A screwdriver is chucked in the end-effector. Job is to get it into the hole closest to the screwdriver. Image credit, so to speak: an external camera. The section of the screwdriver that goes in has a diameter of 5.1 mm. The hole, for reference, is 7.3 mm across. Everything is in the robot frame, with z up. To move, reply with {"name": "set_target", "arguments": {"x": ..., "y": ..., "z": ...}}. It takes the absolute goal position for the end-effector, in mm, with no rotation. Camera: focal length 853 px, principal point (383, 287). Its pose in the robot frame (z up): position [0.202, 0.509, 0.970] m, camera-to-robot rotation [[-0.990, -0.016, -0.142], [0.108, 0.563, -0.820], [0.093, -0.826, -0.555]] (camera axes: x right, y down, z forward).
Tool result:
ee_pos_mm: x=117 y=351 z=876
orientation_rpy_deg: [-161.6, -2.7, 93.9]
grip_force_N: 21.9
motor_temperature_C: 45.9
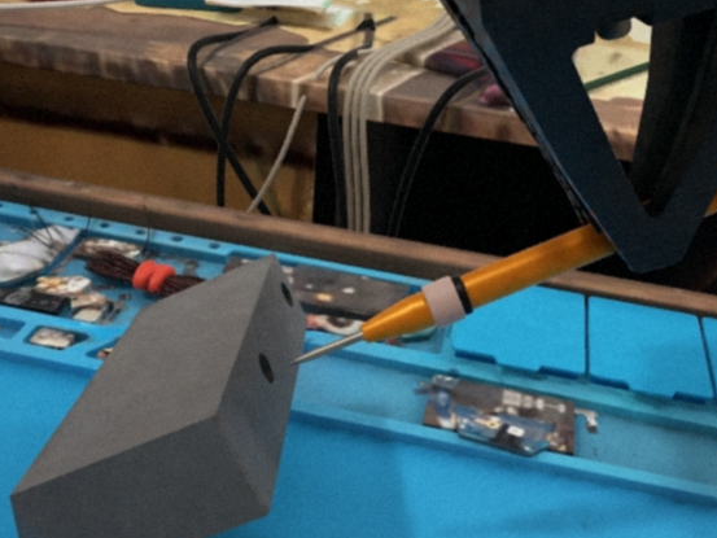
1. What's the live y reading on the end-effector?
351

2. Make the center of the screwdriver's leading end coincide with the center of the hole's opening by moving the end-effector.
{"name": "set_target", "arguments": {"x": 122, "y": 353, "z": 876}}
